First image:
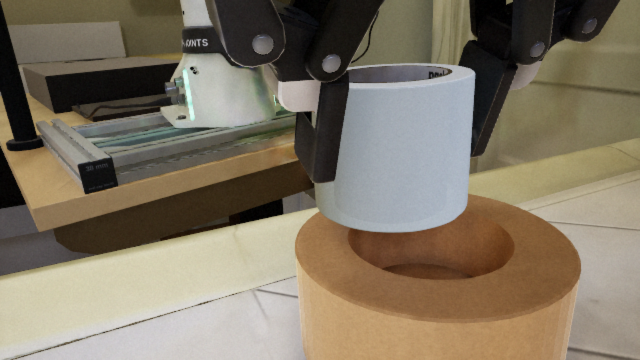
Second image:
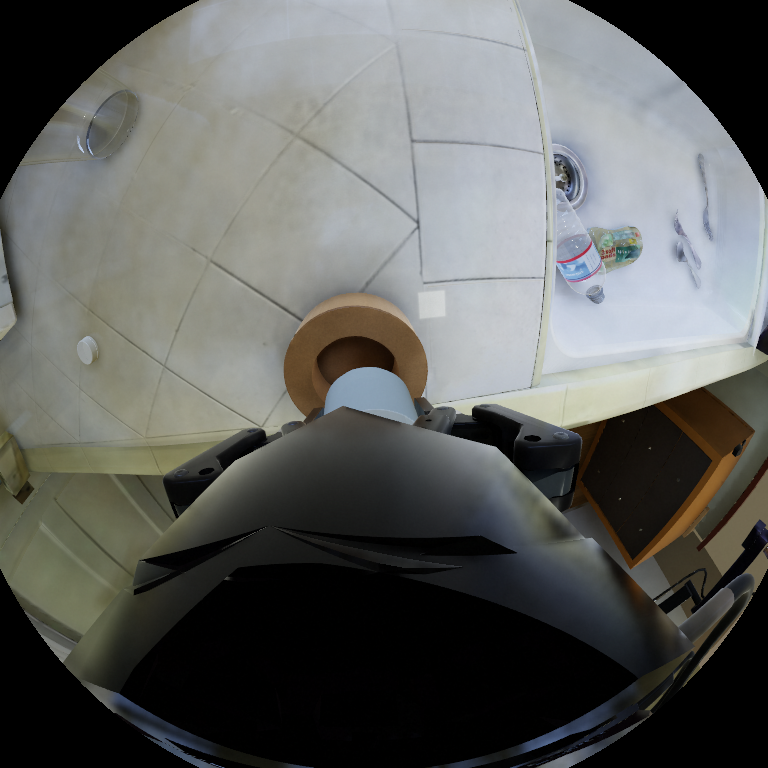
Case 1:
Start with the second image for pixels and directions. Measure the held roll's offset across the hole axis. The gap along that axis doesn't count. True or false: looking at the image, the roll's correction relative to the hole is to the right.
False

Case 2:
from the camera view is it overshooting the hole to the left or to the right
to the right

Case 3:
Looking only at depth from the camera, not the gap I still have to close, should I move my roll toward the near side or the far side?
Toward the near side.

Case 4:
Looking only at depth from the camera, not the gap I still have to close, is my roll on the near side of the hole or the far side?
It's on the far side.
